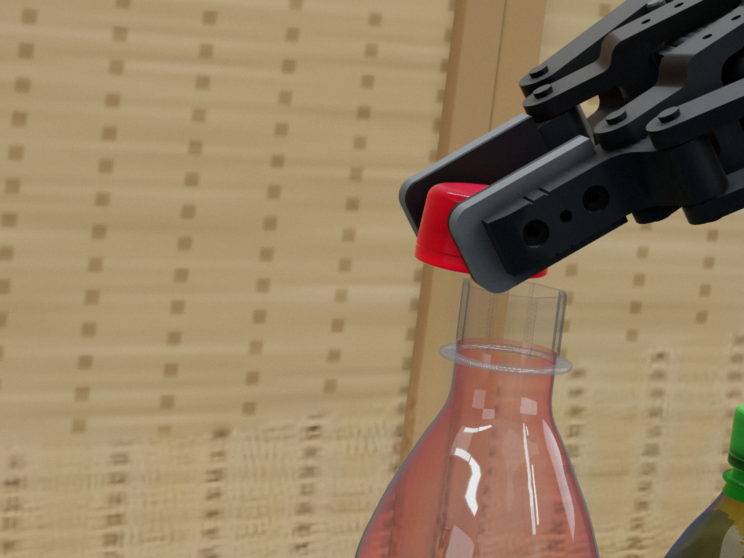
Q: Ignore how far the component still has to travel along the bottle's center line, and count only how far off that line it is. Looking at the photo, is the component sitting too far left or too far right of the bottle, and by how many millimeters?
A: Too far left, 8.6 mm
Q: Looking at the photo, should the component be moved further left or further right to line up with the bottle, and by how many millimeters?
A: Further right, 8.6 mm
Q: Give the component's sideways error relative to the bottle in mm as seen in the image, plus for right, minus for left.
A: -8.6 mm
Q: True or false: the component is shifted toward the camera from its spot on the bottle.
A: True
